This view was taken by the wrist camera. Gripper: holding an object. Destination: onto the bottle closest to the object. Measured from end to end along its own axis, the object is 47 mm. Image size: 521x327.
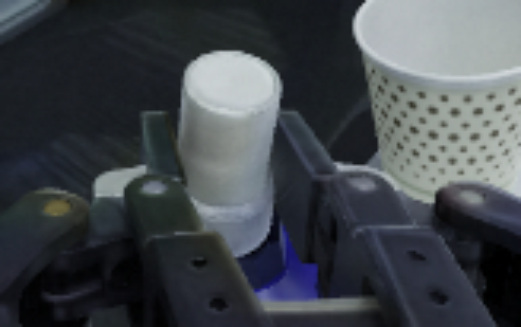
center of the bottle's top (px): (238,227)
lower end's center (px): (215,213)
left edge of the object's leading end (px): (160,217)
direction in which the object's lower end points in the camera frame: [0.00, 0.75, 0.67]
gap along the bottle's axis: 6.0 mm
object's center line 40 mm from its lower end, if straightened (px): (185,94)
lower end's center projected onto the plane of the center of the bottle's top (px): (218,229)

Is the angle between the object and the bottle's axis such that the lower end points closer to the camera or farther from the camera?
farther

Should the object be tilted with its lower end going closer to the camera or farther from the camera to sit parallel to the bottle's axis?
closer

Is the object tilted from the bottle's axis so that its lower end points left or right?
left

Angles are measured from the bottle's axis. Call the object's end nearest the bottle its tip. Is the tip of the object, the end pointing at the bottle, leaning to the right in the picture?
No

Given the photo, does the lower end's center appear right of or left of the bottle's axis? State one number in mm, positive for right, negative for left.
-5.3

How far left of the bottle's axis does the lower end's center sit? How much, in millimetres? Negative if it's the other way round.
5.3
